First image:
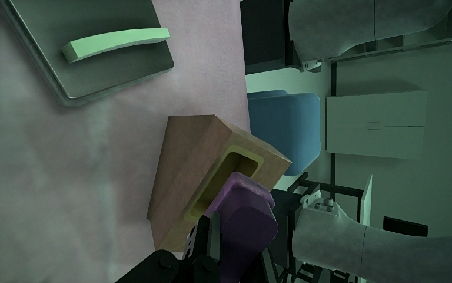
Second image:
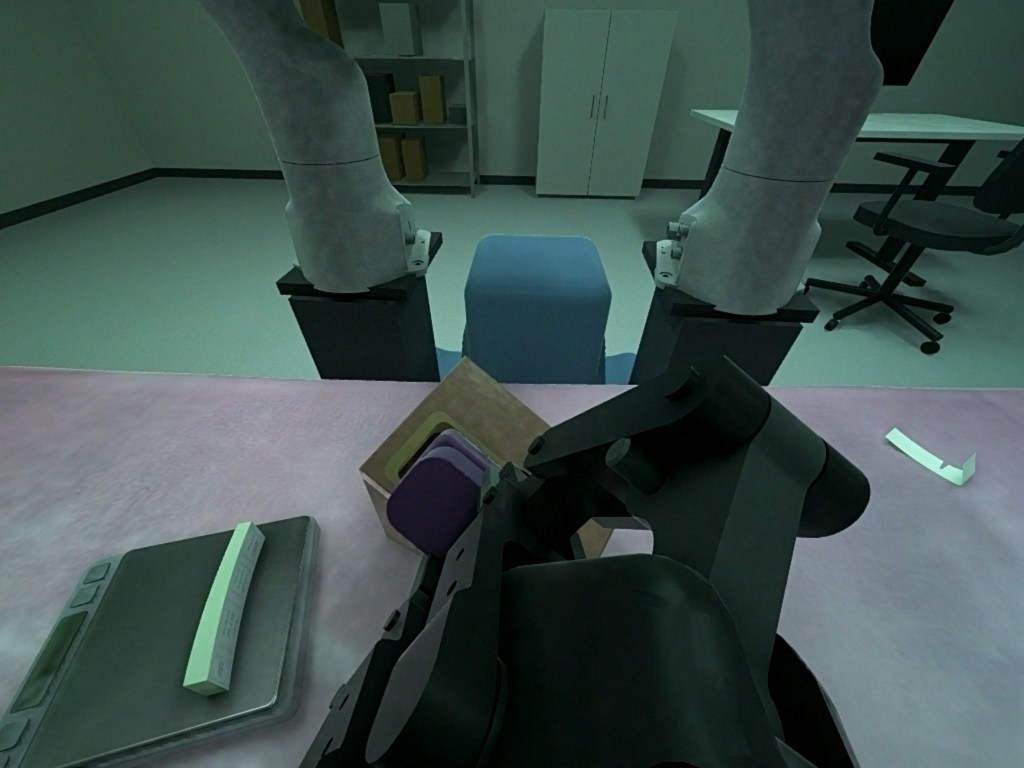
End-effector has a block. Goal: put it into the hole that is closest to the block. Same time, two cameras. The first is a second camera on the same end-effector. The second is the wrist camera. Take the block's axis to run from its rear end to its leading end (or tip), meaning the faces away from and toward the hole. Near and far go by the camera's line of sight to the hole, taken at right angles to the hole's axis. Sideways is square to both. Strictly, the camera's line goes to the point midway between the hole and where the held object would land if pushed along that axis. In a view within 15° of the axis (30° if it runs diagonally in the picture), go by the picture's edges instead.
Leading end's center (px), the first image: [229, 212]
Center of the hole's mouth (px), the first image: [224, 188]
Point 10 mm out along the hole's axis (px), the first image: [229, 196]
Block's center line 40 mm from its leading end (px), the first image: [234, 254]
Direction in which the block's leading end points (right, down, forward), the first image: [-0.05, -0.25, 0.97]
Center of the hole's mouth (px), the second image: [470, 487]
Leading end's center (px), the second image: [482, 500]
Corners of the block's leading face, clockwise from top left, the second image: [449, 424], [562, 517], [514, 575], [401, 482]
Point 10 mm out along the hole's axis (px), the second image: [475, 485]
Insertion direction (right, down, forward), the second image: [-0.30, 0.34, 0.89]
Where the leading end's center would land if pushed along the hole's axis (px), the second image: [470, 503]
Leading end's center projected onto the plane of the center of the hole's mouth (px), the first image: [216, 191]
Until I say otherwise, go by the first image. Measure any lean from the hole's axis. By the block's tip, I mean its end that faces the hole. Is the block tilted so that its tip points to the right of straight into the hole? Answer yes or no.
yes
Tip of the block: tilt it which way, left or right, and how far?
13° to the left
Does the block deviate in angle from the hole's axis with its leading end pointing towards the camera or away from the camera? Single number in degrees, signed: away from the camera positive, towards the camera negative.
+23
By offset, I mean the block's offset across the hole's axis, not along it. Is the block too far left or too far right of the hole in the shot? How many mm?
Left, 7.1 mm
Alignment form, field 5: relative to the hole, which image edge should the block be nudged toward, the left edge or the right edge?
Right edge
